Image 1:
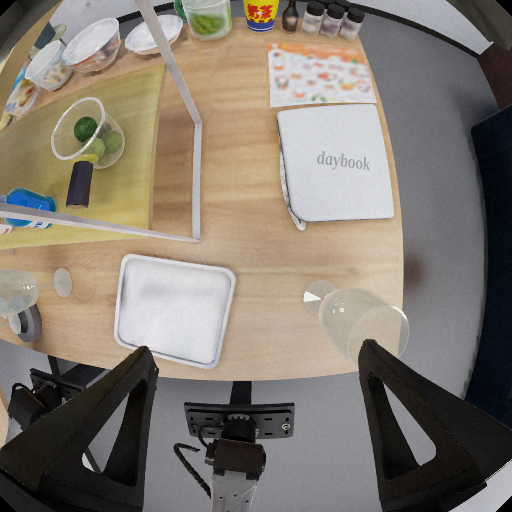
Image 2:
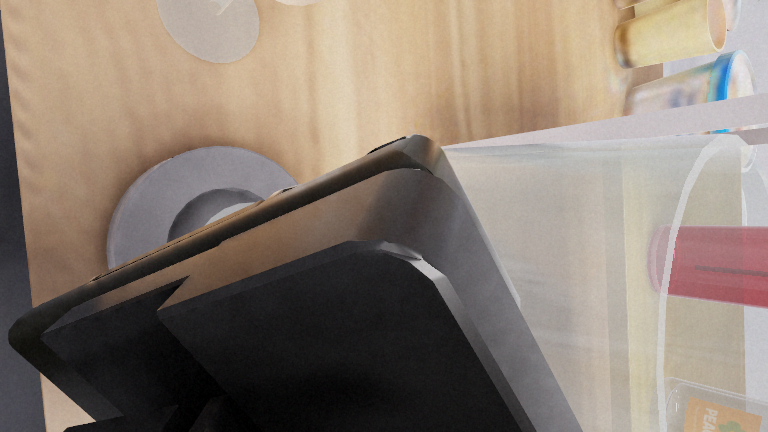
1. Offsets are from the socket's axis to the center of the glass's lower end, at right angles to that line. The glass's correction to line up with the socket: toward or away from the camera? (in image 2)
Toward

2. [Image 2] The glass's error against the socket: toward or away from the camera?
Away

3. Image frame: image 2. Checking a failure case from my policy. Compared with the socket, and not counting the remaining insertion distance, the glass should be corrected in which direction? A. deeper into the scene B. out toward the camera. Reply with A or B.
B

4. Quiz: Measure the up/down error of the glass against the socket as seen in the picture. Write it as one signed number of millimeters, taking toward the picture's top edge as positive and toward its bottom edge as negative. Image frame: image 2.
-5 mm

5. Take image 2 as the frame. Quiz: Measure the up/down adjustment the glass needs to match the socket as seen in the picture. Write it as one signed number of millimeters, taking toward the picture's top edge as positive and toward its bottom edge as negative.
+5 mm

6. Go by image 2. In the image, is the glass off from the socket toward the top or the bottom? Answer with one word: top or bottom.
bottom
